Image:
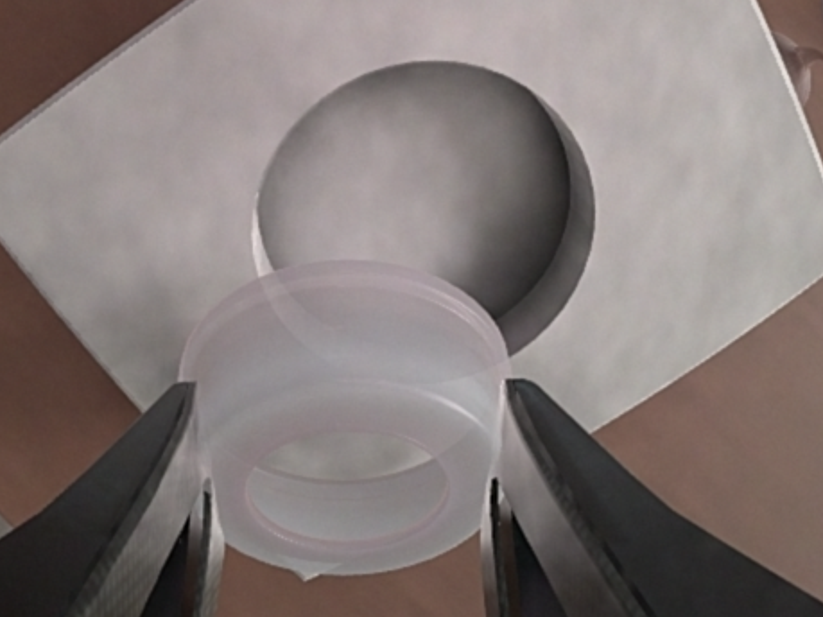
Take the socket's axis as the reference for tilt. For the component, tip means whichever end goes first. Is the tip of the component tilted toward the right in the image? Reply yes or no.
yes
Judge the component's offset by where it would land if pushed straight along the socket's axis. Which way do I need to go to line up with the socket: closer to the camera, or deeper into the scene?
Closer to the camera.
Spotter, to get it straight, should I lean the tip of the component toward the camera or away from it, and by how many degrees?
Away from the camera, 12°
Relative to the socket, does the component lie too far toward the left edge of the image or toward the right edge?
It lies too far toward the left edge.
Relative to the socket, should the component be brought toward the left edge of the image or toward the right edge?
It should be brought toward the right edge.
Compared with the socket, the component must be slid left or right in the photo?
Right
